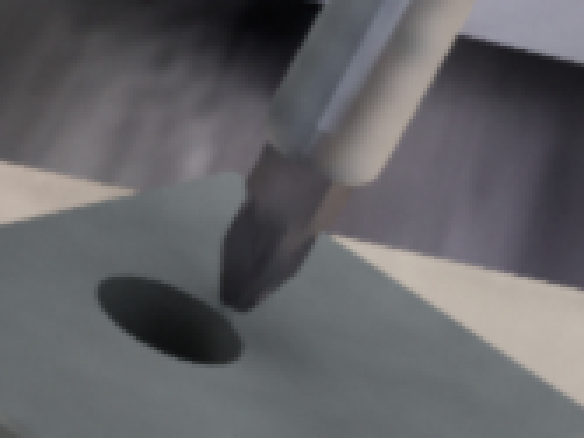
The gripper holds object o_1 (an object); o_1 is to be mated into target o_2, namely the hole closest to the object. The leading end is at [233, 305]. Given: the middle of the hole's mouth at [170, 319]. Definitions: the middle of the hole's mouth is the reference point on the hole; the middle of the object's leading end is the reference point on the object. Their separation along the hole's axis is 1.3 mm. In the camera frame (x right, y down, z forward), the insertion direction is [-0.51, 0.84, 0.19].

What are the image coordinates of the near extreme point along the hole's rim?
[154, 349]
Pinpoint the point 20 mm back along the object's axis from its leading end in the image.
[352, 88]
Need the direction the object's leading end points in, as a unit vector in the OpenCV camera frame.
[-0.50, 0.86, 0.10]
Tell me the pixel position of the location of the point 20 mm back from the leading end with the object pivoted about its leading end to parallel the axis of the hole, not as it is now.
[349, 93]
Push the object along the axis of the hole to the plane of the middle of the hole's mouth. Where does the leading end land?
[226, 318]
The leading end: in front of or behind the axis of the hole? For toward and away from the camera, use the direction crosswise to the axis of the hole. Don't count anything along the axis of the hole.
Behind
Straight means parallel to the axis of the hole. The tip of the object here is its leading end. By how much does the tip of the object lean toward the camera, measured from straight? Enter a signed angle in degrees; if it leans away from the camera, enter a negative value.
5°
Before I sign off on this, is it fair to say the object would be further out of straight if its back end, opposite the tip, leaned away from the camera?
Yes
